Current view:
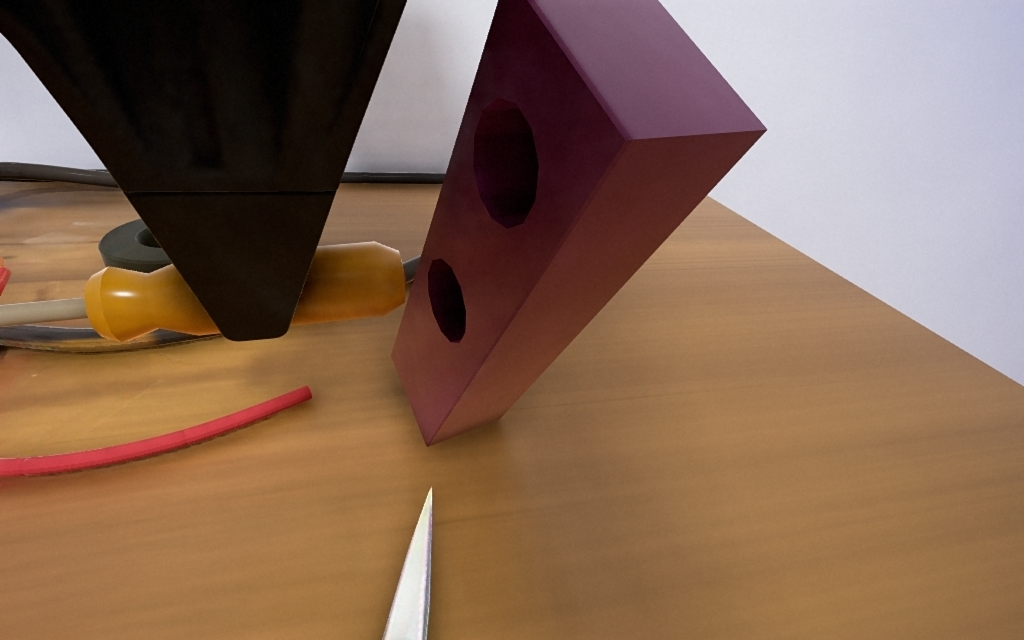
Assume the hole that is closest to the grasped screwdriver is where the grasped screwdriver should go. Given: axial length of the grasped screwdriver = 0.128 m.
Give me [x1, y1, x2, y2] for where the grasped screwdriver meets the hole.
[50, 30, 470, 450]
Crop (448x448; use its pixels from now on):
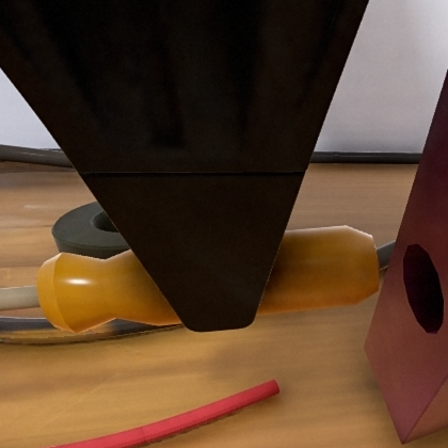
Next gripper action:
Swing the grasped screwdriver's back end 6 degrees down in the image and 12 degrees toward the camera, pivoting on its leading end. Move the grasped screwdriver 7.2 mm down in the image and 8.6 mm toward the camera. Then slide it straight in.
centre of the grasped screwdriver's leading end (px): (379, 263)
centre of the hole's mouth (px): (422, 289)
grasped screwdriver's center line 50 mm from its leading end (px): (105, 289)
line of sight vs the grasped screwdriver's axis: 83 degrees
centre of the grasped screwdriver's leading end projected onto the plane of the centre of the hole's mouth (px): (400, 259)
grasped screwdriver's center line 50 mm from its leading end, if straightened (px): (97, 318)
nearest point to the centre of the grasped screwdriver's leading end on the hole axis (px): (400, 294)
